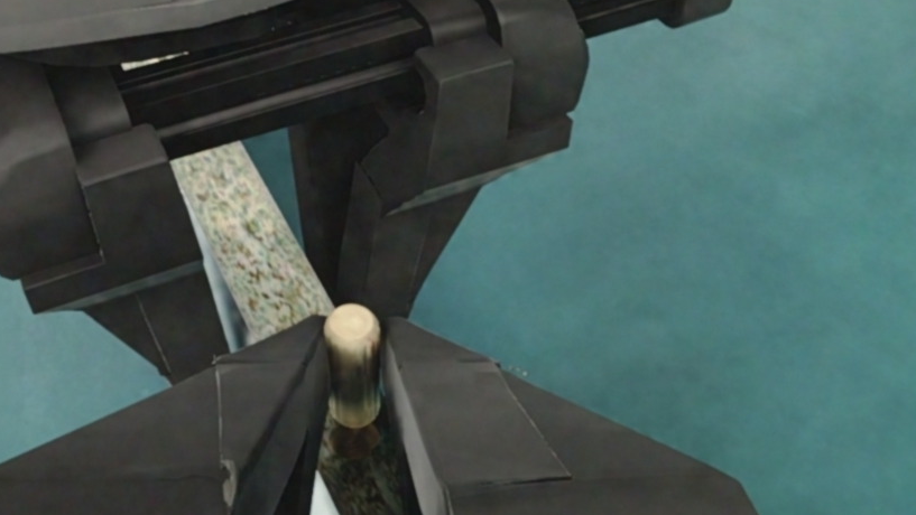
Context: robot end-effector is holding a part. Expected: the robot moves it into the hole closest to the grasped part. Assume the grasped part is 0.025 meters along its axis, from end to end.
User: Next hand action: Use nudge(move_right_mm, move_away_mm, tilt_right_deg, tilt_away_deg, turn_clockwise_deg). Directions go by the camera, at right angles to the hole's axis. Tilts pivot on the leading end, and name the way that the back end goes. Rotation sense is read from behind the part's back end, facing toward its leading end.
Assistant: nudge(-0.1, -3.1, -1, 6, 0)
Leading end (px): (354,412)
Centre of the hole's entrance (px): (355,438)
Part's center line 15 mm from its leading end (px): (352,358)
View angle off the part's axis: 31.8°
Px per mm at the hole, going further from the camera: 5.1
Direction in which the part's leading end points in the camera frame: [0.03, 0.61, 0.79]
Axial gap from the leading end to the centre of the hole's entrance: 3 mm
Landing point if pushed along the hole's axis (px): (355,422)
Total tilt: 5.8°
